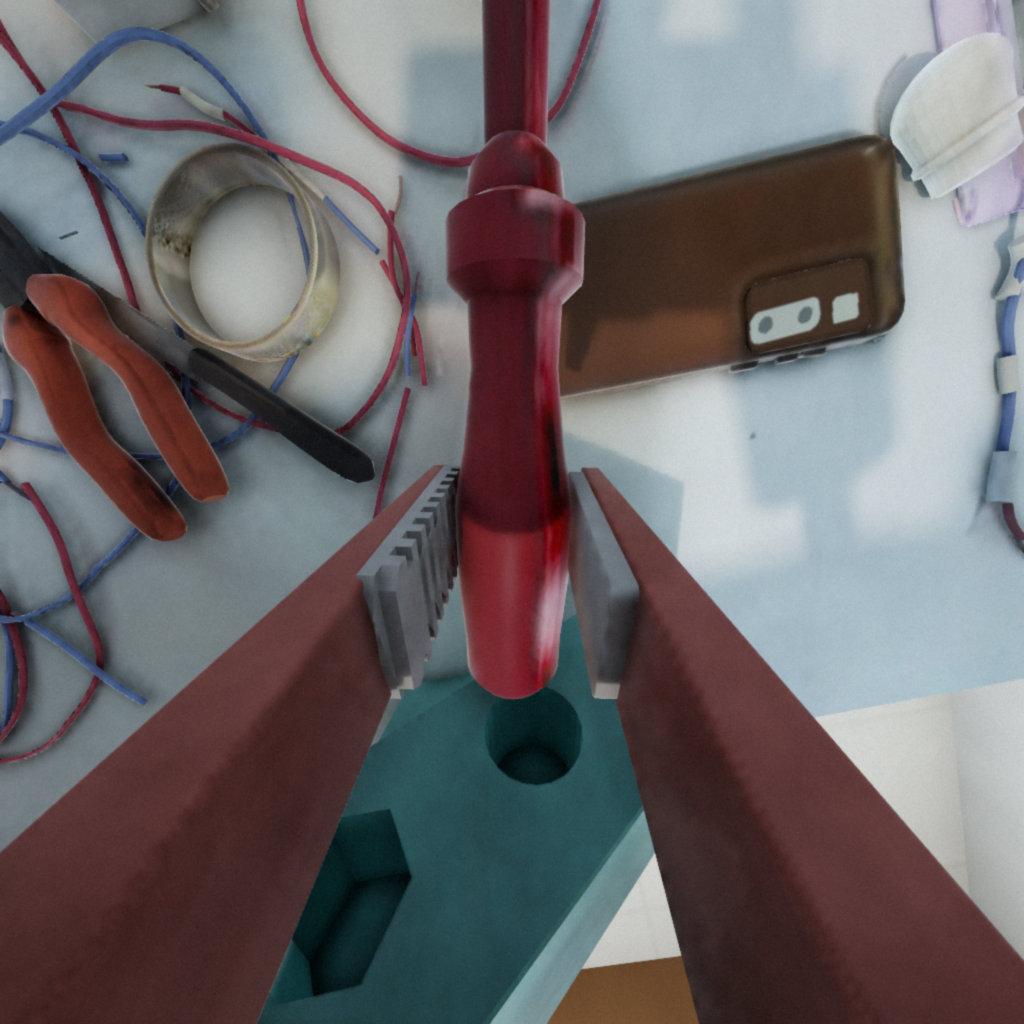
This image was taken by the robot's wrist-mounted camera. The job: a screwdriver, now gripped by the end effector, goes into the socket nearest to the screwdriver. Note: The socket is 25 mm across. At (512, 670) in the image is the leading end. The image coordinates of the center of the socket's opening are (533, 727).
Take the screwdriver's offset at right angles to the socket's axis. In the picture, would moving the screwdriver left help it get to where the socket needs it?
No
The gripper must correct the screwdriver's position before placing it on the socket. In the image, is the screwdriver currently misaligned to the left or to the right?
To the left
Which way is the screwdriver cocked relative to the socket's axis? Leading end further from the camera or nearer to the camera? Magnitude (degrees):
Nearer, 4 degrees
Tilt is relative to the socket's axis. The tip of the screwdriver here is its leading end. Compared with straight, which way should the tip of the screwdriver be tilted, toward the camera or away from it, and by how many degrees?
Away from the camera, 4°
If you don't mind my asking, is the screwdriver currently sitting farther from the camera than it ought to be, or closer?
farther
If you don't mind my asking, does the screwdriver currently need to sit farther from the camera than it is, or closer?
closer
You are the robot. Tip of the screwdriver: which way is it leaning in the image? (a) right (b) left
b
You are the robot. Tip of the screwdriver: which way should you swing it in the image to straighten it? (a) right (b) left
a
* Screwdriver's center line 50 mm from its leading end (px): (514, 481)
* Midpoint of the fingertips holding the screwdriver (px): (514, 507)
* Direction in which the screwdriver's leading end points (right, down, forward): [0.00, 0.94, 0.33]
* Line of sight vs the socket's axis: 33 degrees
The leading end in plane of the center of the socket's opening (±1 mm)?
No
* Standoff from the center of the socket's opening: 14.1 mm
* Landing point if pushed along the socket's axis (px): (513, 708)
